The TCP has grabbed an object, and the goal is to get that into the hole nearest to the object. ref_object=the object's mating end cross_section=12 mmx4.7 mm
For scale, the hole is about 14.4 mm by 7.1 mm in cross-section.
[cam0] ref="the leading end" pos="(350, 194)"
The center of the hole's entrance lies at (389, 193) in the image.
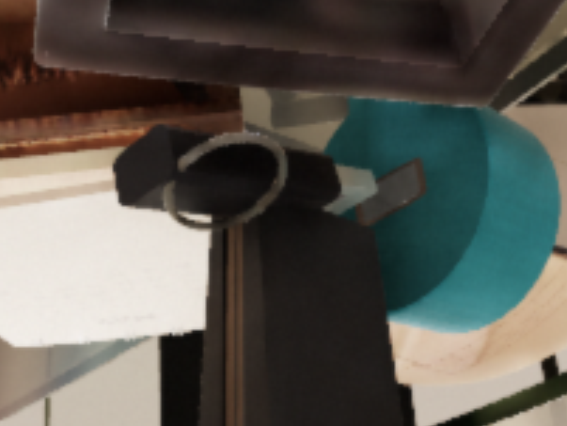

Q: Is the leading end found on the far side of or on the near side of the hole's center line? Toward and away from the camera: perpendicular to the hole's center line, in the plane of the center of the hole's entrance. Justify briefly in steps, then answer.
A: Leading end at (350, 194), hole at (389, 193)
Gap along the axis ≈ 12.2 mm
Pushed straight in, it lands at (394, 211)
Its miss has a component of 11.2 px to the near side
Scale that way ≈ 3.71 px/mm
Offset = 11.2 / 3.71 = 3.0 mm
Answer: Near side
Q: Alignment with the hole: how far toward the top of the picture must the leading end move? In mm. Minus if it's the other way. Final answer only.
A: 2.8
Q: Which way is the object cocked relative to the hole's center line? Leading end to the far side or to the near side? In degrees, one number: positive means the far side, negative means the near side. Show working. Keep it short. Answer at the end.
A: Leading end at (350, 194)
30 mm back along its center line: (228, 179)
If it were straight, that would be at (221, 144)
The difference has a component of 16.1 px to the near side
At about 3.58 px/mm, that's 16.1 / 3.58 = 4.5 mm
Its tail end leans asin(4.5 / 30) = 9° that way, so its leading end points to the far side
Answer: 9
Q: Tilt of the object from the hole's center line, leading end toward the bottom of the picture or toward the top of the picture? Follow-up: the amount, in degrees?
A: 9° up
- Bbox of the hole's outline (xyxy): [359, 161, 420, 224]
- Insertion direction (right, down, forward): [0.77, 0.39, 0.50]
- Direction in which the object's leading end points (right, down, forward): [0.73, 0.23, 0.64]
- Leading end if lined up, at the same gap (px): (345, 176)
